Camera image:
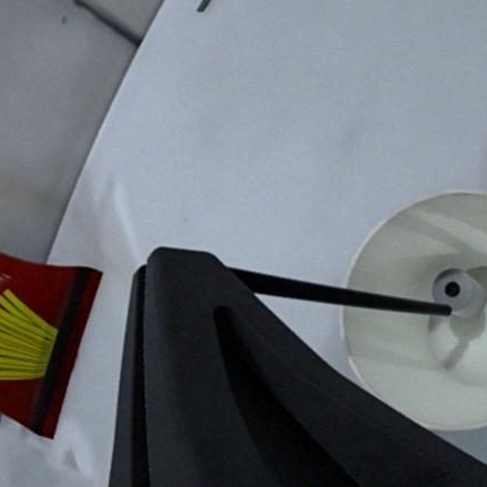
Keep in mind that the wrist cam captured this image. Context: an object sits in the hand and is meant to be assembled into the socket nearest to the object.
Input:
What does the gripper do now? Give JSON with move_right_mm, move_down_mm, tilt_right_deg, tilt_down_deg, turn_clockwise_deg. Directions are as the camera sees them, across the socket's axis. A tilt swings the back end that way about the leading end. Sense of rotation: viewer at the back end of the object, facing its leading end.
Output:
{"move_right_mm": 2.0, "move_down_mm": -8.3, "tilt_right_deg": 12, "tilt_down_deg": -1, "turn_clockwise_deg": 0}

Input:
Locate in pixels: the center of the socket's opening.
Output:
(452, 289)

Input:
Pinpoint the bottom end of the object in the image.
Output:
(446, 310)

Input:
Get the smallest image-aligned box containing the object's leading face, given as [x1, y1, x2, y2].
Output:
[440, 304, 452, 317]

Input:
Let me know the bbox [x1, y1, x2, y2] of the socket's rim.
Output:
[444, 281, 460, 297]

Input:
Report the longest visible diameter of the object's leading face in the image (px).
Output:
13

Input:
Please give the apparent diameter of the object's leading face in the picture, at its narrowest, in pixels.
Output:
11

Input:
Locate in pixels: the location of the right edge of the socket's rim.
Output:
(460, 288)

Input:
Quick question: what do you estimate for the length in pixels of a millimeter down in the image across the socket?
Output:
2.6

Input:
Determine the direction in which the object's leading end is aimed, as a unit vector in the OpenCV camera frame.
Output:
[0.63, 0.24, 0.74]

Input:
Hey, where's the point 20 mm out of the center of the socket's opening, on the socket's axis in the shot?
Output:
(440, 282)

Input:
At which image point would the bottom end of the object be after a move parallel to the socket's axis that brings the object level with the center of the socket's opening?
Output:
(448, 311)

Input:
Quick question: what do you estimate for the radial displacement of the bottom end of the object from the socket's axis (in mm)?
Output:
9
